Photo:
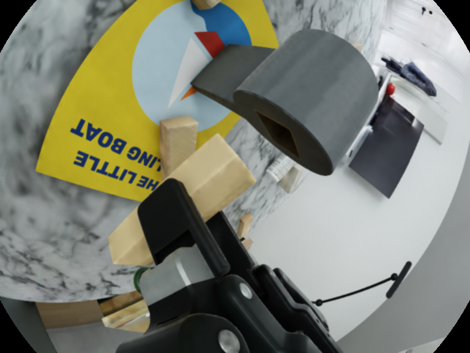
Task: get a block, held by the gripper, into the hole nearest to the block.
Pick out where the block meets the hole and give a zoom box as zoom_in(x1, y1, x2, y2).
zoom_in(80, 0, 360, 280)
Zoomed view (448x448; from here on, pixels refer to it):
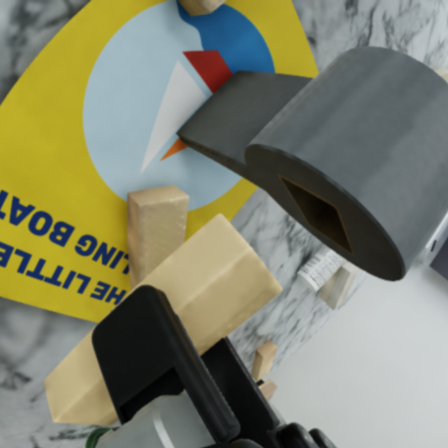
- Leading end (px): (254,253)
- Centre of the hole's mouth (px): (320,218)
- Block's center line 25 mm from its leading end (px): (182,314)
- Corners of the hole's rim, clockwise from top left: (279,176), (335,208), (352,254), (309,225)
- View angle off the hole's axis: 76°
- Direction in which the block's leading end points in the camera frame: [0.77, -0.64, -0.06]
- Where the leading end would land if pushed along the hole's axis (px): (302,196)

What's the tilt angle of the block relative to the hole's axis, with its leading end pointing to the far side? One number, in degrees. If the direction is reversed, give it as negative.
1

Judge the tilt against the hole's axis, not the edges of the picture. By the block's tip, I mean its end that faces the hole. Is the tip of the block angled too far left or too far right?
Too far right

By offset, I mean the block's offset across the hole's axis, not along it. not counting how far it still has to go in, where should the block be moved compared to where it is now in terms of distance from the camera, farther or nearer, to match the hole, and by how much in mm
farther, 5.8 mm

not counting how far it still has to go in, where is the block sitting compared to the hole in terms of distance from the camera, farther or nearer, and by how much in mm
nearer, 5.8 mm

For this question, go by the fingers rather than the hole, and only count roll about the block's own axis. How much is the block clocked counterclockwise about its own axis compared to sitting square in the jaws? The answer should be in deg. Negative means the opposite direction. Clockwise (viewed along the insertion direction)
2
